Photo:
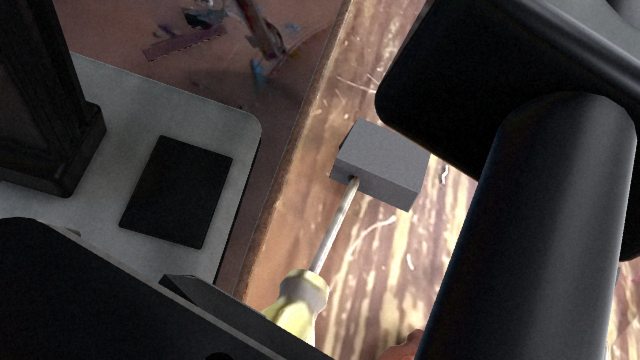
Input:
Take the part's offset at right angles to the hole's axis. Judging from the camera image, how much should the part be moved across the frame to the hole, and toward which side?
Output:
2.2 mm toward the left

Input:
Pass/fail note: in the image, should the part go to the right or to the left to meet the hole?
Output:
To the left

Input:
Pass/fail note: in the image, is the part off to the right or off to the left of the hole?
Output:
Off to the right

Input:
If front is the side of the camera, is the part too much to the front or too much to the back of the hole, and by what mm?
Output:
Too much to the front, 4.1 mm.
